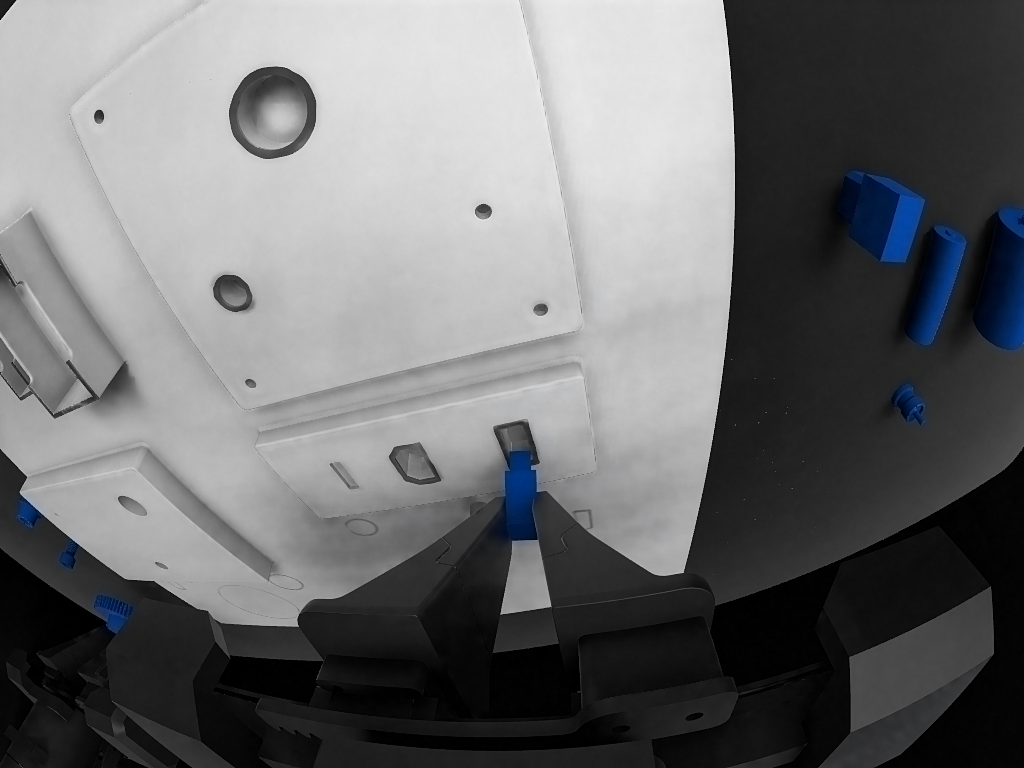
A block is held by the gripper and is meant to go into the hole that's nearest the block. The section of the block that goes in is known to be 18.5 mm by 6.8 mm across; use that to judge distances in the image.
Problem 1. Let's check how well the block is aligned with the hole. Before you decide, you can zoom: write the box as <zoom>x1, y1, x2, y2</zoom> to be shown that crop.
<zoom>370, 400, 570, 600</zoom>
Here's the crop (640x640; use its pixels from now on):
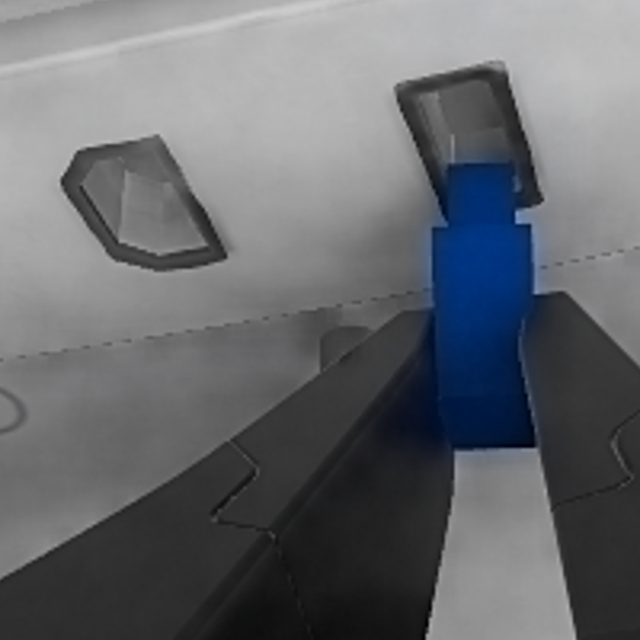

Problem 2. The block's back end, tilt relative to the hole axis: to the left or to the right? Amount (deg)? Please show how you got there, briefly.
Leading end at [483, 220]
20 mm back along its center line: [486, 372]
If it were straight, that would be at [501, 377]
The difference has a component of 13.6 px to the left
At about 10.07 px/mm, that's 13.6 / 10.07 = 1.4 mm
Its back end leans asin(1.4 / 20) = 4° that way, so its leading end points to the right
=> 4 degrees left

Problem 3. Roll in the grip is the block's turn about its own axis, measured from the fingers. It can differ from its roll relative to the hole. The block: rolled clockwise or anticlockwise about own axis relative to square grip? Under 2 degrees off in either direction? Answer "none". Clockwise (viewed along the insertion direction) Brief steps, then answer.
Across its leading end, its midline runs from [451, 221] to [514, 219]
Square in the fingers, that would run from [452, 224] to [514, 216]
So it's rolled about 8° clockwise
=> clockwise

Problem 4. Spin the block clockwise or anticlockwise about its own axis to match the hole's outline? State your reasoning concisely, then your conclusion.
Across its leading end, its midline runs from [451, 221] to [514, 219]
Matched to the hole, that would run from [452, 225] to [513, 215]
So it's rolled about 10° clockwise
=> anticlockwise

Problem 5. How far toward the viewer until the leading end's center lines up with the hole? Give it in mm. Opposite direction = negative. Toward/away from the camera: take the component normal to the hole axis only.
9.6

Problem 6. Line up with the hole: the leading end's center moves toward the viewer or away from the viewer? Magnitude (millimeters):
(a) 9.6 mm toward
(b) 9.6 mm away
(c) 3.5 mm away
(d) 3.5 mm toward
a

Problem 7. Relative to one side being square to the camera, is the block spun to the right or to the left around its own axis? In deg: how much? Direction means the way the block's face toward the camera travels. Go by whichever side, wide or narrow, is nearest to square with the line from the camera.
1 degree left

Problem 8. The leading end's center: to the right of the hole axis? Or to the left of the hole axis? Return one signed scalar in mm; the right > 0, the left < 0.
0.2

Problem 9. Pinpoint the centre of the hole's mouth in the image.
[472, 147]

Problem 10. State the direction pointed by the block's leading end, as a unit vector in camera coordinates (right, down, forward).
[0.00, -0.63, 0.78]

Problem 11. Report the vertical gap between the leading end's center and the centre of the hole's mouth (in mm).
2.4

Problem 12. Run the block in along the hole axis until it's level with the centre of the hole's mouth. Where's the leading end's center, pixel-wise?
[481, 203]

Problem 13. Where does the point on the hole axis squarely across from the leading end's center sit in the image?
[474, 165]
